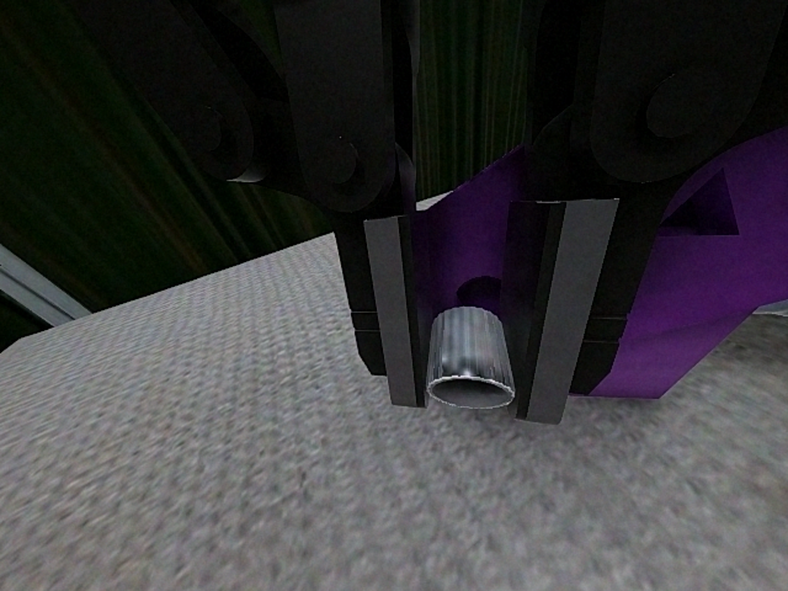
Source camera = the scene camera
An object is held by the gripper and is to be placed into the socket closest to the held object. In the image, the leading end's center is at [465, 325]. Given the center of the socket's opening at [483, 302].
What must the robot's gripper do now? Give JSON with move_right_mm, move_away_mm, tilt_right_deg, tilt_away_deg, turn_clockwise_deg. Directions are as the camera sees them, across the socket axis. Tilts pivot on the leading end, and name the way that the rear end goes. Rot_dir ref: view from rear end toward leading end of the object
{"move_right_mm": 4.5, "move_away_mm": 3.1, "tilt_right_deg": -2, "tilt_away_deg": -21, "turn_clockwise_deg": 0}
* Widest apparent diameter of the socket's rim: 62 px
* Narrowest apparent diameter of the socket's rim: 51 px
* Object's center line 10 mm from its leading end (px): [467, 365]
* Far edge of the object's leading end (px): [466, 342]
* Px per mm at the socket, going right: 3.7
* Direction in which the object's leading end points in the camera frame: [0.17, -0.74, 0.65]
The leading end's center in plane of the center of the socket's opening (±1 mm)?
No
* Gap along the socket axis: 17 mm
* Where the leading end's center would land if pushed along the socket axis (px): [466, 293]
